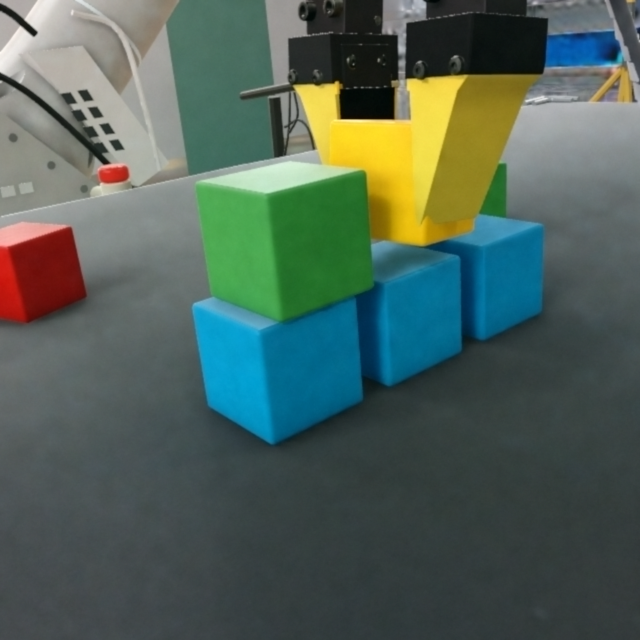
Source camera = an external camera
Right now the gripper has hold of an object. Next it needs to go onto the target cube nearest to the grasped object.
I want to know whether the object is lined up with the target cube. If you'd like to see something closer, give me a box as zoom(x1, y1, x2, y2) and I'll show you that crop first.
zoom(200, 70, 550, 420)
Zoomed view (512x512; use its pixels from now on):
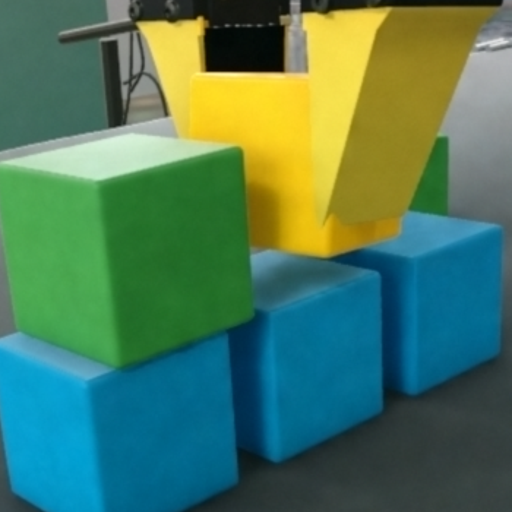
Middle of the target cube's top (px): x=271, y=277
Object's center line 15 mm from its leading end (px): x=299, y=157
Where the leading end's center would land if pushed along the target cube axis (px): x=297, y=274
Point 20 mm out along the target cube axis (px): x=265, y=173
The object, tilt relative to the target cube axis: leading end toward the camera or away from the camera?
Toward
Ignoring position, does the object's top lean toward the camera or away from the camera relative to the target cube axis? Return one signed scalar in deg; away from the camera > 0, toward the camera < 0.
5.5
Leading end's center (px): x=295, y=238
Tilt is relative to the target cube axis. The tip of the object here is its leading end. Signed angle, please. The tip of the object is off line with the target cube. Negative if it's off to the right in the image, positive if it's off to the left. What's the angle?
5.6°
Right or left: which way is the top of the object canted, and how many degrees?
Right, 5.6 degrees
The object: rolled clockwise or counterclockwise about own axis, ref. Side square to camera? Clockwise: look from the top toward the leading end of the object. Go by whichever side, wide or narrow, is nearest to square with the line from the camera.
Clockwise
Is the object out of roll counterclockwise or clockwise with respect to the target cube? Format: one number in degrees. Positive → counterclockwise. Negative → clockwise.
14.7
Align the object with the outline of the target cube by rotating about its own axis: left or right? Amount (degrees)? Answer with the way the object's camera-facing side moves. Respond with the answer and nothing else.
14.7 degrees left
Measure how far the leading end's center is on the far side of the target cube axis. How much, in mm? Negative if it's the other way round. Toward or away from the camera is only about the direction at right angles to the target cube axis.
0.5
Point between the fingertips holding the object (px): x=294, y=208
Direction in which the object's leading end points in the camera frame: [-0.02, 0.96, 0.29]
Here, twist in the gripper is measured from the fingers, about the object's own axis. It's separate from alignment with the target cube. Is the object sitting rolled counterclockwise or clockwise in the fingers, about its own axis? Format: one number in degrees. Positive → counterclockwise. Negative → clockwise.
16.0
